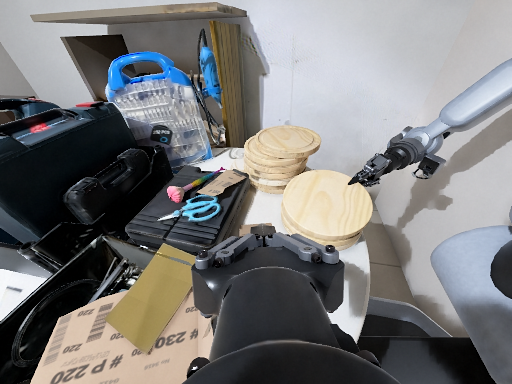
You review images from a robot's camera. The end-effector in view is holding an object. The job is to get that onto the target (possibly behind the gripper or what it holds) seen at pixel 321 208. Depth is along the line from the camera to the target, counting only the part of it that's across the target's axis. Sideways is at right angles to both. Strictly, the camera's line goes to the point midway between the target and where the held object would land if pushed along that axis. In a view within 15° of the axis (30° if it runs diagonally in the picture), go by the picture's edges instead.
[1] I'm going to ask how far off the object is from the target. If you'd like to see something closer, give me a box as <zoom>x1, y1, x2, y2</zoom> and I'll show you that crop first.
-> <zoom>240, 130, 400, 290</zoom>
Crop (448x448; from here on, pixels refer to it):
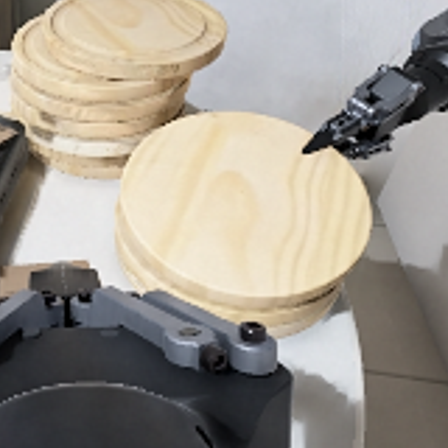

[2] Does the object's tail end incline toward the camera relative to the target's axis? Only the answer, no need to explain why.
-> yes

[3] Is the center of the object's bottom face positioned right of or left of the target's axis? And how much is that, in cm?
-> Unclear from this view: probably between 0.10 cm left and 1.00 cm right. A closer look or another angle would help.

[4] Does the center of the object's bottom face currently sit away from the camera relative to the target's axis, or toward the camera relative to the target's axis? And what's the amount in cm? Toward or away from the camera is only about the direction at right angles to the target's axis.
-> Hard to tell from this view: somewhere between 0.20 cm toward and 1.40 cm away. I'd look again from closer, or from another side.

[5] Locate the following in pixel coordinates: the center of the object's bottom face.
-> [236, 203]

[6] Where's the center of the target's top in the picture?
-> [227, 219]

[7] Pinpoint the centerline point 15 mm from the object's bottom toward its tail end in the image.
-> [239, 192]

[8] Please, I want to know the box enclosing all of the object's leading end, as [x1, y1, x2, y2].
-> [121, 124, 363, 308]

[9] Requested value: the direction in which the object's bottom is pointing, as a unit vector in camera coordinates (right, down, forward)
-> [0.10, 0.66, 0.74]

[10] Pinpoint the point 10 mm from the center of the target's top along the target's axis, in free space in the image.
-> [229, 211]

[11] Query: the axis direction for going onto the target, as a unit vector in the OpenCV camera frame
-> [0.03, 0.77, 0.64]

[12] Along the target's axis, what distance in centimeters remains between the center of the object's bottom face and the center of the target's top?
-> Can't tell exactly from this far: roughly 0.00 to 5.10 cm. A closer look would help.

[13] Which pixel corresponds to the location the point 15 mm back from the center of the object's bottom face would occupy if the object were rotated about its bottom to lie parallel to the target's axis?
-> [240, 190]

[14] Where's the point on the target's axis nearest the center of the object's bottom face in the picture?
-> [231, 203]

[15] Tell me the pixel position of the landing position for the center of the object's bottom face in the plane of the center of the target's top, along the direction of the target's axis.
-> [232, 219]
